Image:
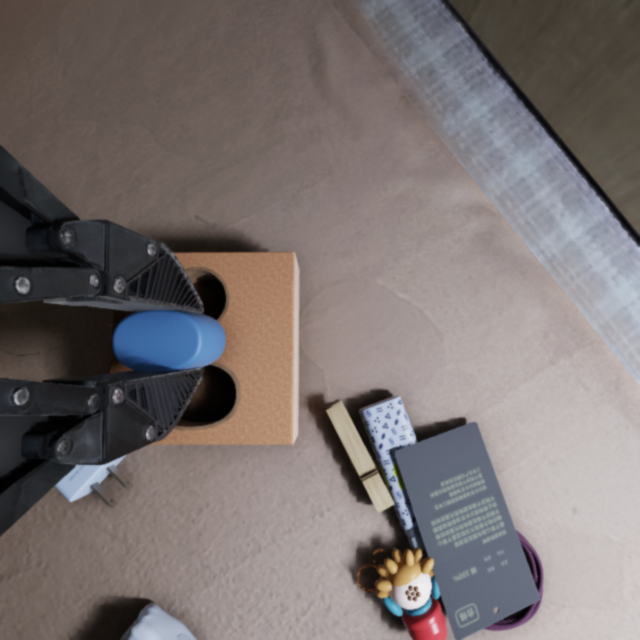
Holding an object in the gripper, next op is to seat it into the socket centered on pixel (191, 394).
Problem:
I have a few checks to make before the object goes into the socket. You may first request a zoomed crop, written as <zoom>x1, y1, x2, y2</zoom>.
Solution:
<zoom>40, 270, 290, 520</zoom>
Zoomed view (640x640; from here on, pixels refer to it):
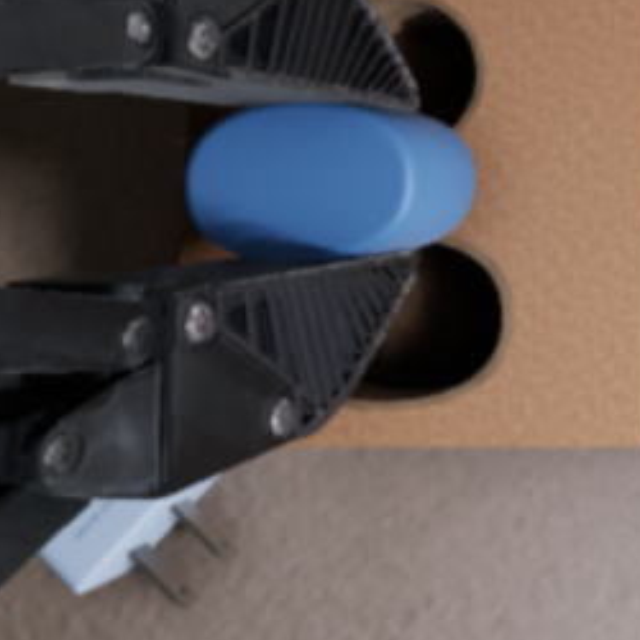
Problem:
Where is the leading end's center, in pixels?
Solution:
[371, 181]
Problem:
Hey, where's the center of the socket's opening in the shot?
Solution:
[389, 319]
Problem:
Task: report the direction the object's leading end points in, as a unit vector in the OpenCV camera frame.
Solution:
[0.04, 0.05, 1.00]
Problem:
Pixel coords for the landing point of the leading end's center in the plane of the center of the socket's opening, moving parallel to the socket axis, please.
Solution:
[379, 183]
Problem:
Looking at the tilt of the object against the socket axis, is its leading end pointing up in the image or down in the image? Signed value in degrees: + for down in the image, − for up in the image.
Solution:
-5
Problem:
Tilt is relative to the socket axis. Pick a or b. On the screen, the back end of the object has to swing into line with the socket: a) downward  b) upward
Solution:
b
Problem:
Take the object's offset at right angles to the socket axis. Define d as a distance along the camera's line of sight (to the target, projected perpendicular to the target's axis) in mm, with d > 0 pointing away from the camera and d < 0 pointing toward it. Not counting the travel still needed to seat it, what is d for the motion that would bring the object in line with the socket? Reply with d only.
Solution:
-5
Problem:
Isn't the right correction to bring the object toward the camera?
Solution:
Yes
